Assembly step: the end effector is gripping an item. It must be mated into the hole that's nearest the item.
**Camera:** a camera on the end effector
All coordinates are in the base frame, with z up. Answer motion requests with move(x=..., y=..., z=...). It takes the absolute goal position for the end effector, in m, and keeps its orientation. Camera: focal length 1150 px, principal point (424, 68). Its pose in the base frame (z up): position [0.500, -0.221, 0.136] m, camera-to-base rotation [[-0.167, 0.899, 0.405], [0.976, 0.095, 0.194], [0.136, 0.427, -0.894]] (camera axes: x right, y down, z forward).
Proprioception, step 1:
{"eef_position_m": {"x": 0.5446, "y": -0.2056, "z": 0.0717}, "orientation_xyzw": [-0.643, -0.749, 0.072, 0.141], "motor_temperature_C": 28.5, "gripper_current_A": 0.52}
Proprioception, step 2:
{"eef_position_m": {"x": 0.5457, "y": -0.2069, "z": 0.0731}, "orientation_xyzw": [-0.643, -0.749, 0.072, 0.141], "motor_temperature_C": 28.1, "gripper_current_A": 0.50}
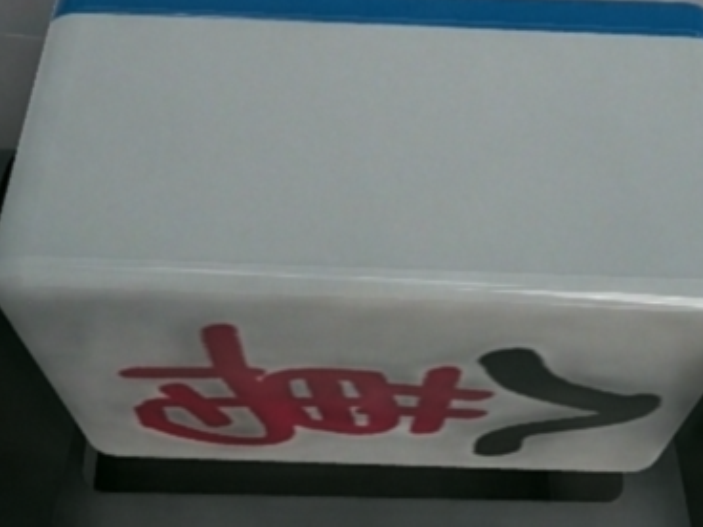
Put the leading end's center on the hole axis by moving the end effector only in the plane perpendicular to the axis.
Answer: move(x=0.5456, y=-0.2070, z=0.0729)

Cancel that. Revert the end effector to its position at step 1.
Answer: move(x=0.5446, y=-0.2056, z=0.0717)
